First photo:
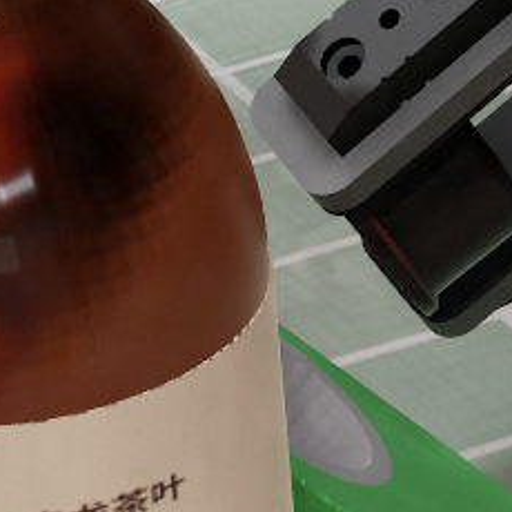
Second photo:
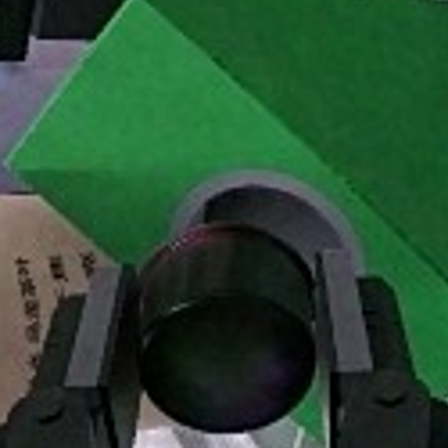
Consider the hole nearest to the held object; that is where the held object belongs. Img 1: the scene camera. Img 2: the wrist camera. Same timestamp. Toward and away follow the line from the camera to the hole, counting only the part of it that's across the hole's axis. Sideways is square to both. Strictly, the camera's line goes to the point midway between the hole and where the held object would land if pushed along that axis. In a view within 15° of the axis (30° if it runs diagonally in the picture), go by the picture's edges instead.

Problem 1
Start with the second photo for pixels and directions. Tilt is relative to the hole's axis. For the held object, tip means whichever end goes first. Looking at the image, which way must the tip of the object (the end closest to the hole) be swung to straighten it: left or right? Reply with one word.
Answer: right
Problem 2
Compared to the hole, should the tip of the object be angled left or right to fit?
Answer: Right.
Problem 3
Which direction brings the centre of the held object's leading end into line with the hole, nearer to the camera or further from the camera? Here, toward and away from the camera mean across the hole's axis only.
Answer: Further
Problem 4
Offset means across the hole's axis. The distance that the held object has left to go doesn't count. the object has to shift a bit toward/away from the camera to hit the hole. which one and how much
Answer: away, 6 mm
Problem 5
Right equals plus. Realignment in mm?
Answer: 3 mm
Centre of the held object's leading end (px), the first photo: (350,222)
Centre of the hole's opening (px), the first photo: (270,382)
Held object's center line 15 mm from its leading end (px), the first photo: (436,153)
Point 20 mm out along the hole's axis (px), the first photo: (358,273)
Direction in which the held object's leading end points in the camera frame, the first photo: [-0.77, 0.62, 0.11]
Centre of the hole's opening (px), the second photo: (264,263)
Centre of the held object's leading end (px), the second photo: (225,299)
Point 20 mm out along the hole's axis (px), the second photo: (235,316)
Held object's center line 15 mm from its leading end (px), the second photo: (226,350)
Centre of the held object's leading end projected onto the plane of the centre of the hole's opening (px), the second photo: (262,236)
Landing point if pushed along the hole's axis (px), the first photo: (245,352)
